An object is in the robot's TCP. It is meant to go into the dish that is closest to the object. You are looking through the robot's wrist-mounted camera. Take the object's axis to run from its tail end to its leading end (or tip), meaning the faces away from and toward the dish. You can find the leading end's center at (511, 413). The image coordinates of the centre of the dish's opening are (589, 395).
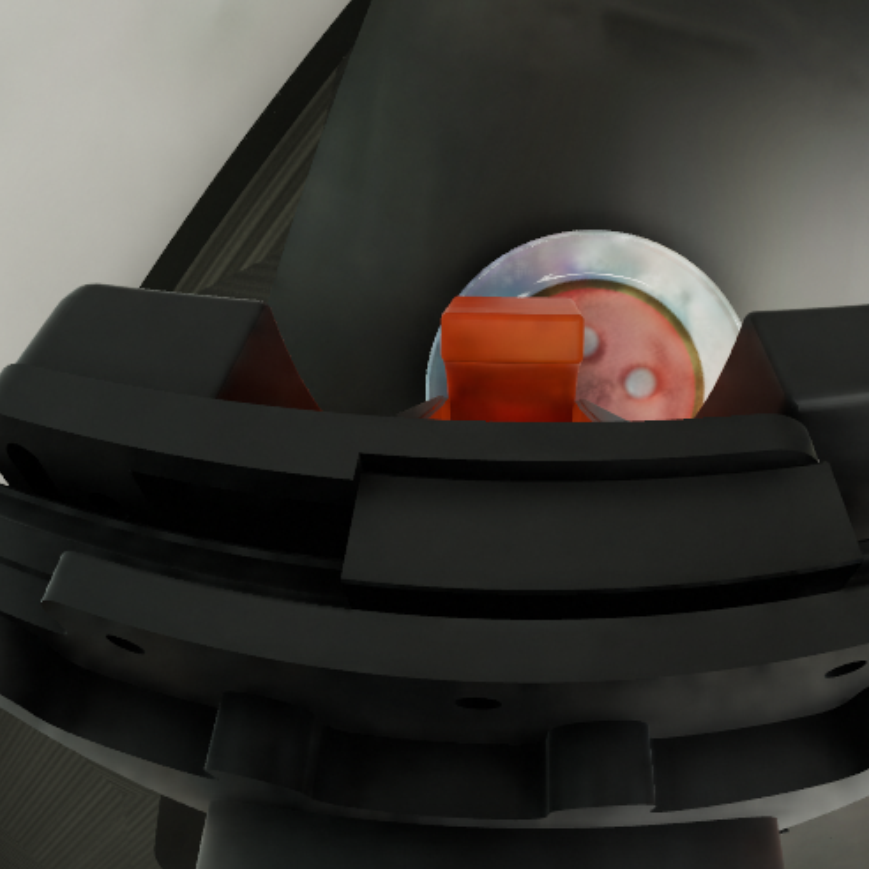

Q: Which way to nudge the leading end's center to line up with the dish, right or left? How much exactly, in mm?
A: Right, 20 mm
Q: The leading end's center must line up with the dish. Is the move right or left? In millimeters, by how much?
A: Right, 20 mm
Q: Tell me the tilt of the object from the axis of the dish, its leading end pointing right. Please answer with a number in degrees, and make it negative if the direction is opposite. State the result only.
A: -7
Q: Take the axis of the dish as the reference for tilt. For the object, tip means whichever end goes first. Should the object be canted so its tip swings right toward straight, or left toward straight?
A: Right
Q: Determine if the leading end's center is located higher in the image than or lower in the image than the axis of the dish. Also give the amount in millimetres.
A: Lower, 4 mm
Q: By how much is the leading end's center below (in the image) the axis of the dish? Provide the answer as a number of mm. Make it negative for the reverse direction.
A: +4
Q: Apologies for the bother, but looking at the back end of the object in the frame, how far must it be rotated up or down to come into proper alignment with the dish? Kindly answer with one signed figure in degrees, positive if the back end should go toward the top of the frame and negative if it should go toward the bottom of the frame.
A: +9°
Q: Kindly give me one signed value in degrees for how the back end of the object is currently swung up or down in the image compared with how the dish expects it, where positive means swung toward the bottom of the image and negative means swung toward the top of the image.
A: +9°
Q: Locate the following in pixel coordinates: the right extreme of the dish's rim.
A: (749, 388)
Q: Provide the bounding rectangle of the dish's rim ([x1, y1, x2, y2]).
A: [432, 238, 747, 544]
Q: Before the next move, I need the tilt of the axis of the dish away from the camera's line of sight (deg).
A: 7°
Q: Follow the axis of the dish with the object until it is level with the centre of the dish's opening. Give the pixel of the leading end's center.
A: (514, 409)
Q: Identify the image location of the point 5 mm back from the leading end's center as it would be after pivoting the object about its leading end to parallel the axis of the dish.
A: (509, 416)
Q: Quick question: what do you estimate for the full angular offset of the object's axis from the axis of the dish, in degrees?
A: 11°
